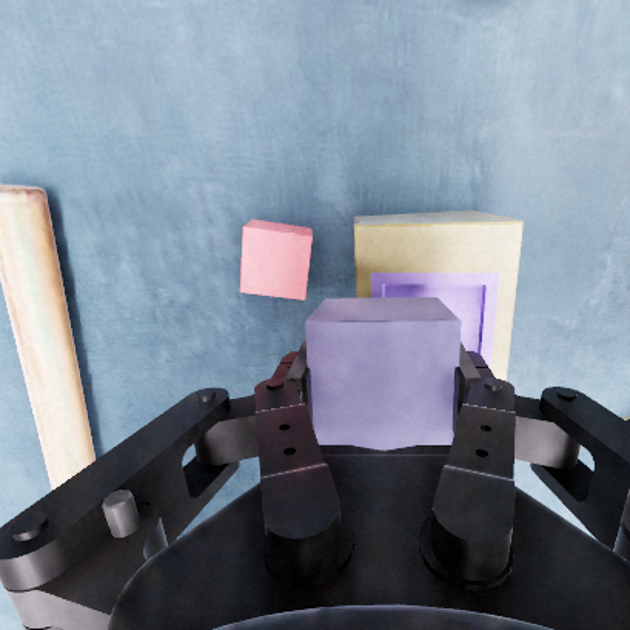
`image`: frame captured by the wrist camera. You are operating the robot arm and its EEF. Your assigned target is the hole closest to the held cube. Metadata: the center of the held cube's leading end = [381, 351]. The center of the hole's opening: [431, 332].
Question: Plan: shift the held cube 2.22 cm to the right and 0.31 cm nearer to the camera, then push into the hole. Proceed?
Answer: Not yet. Tilt the held cube's rear end 7 degrees to the left and 7 degrees further from the camera, pivoting on its leading end. Then make that move, and guide it straight in.
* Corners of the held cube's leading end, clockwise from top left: [324, 298], [438, 296], [434, 402], [329, 402]
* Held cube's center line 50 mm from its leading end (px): [382, 393]
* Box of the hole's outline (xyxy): [381, 283, 486, 379]
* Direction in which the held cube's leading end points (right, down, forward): [0.04, -0.26, 0.97]
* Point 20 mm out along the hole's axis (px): [431, 346]
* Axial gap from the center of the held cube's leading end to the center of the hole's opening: 2.90 cm
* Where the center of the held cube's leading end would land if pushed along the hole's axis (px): [388, 331]
